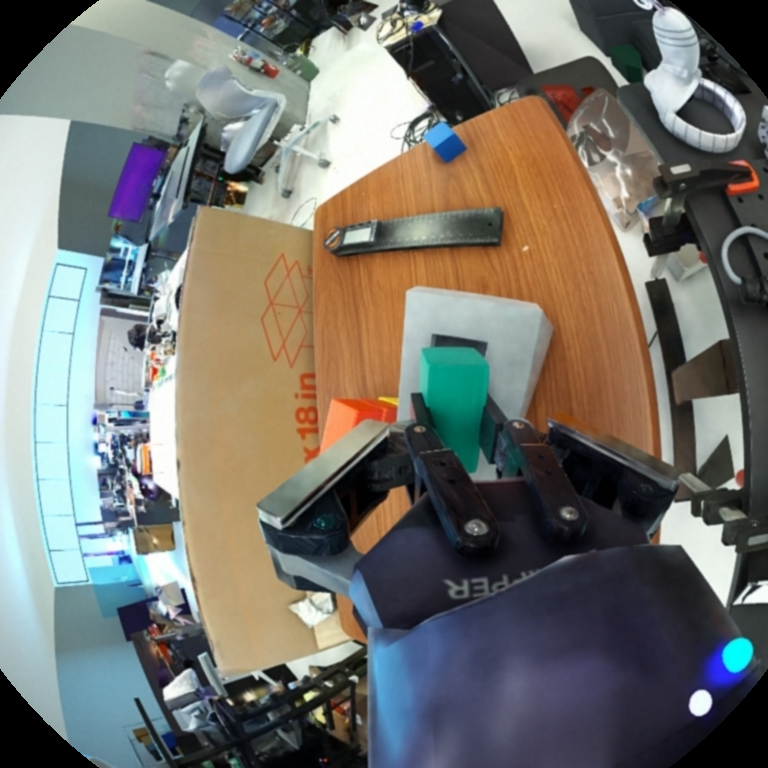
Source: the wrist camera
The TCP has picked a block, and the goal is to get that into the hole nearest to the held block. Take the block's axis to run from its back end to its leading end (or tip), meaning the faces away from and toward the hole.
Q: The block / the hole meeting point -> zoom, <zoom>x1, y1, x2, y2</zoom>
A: <zoom>330, 280, 530, 480</zoom>
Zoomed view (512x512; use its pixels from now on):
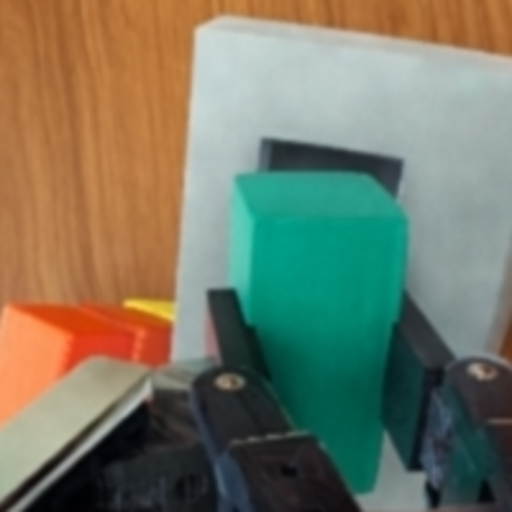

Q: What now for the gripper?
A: Swing the block's back end 17.8° to the left and 6.1° away from the viewer, pivoting on its leading end. Twist it 4.1° clockwise, as seen from its back end. Move the block 2.6 mm to the right and 1.6 mm toward the viewer. Then push it straight in.

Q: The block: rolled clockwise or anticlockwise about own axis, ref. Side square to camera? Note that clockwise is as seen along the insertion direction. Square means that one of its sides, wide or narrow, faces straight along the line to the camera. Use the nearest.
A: clockwise
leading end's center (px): (292, 305)
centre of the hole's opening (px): (313, 280)
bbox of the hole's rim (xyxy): [230, 135, 406, 409]
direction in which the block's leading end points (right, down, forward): [-0.01, -0.37, 0.93]
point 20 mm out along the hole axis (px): (300, 319)
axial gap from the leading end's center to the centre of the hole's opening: 12.2 mm
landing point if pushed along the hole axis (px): (300, 282)
